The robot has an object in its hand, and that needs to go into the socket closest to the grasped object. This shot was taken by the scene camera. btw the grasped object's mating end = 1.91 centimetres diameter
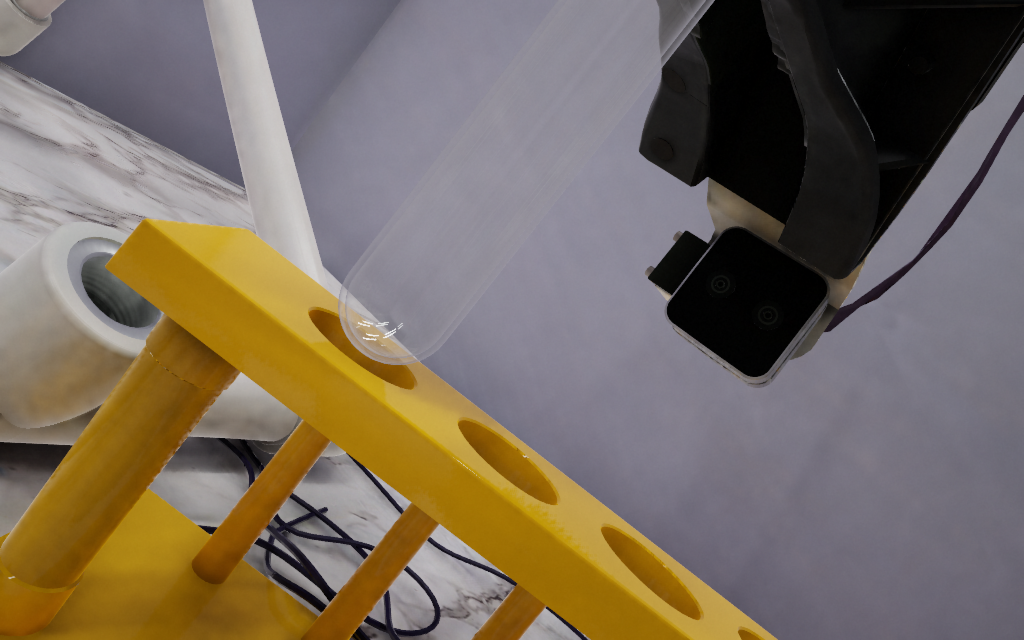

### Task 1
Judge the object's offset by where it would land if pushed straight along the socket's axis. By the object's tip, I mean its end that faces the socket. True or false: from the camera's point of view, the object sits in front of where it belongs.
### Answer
True
